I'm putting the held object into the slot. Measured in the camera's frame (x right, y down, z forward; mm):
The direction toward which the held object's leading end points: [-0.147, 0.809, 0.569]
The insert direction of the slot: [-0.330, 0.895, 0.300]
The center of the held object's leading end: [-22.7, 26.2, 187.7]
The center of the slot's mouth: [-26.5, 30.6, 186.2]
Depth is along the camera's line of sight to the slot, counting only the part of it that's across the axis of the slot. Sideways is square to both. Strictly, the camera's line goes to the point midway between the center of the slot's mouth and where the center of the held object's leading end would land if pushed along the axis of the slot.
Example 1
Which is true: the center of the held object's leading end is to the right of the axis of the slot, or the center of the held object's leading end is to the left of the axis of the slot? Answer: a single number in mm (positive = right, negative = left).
2
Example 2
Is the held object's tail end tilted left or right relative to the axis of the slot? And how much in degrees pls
Left, 10°
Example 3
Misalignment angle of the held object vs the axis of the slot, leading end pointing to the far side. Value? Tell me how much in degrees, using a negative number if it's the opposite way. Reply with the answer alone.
17
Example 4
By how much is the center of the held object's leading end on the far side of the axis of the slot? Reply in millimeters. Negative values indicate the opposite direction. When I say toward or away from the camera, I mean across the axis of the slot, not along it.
3
